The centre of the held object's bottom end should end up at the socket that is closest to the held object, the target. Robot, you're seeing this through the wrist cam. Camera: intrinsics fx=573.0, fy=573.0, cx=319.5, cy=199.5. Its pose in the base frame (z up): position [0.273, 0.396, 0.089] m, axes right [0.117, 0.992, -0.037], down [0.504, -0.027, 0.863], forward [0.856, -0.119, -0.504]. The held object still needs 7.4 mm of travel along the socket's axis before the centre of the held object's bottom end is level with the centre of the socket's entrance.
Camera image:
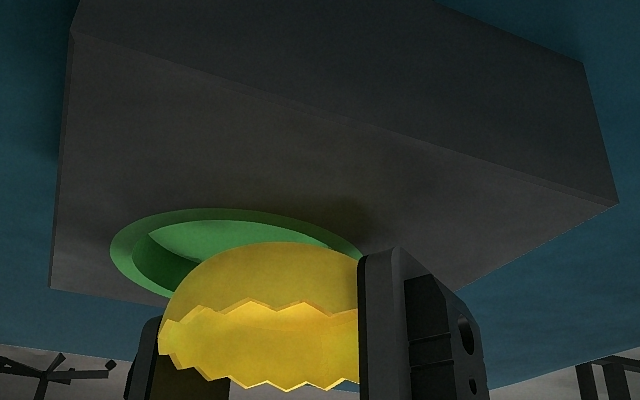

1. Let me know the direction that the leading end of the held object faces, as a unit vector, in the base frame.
[0.06, -0.03, -1.00]

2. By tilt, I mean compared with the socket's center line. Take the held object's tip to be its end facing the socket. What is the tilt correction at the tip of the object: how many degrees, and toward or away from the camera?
4° toward the camera

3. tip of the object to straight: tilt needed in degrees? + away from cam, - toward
-4°

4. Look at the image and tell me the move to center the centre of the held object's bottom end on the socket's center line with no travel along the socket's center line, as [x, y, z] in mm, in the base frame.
[13.9, -13.9, 0.0]

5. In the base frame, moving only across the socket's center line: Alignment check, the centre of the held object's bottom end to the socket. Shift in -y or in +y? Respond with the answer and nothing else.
-y

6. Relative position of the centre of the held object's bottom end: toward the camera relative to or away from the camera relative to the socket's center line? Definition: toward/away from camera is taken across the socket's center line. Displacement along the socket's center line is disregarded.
toward

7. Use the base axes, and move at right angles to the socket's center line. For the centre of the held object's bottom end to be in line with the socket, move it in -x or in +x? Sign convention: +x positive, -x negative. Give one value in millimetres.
13.9

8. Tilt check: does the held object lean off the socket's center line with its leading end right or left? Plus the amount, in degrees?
1° left
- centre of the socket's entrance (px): (241, 270)
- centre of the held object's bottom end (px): (286, 276)
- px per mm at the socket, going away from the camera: 1.6
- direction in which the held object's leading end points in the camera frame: [0.02, -0.83, 0.56]
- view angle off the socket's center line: 67°
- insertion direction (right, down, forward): [0.04, -0.86, 0.50]
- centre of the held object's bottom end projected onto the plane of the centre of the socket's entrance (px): (289, 244)
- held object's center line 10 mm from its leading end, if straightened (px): (283, 322)
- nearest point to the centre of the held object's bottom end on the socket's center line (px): (238, 299)
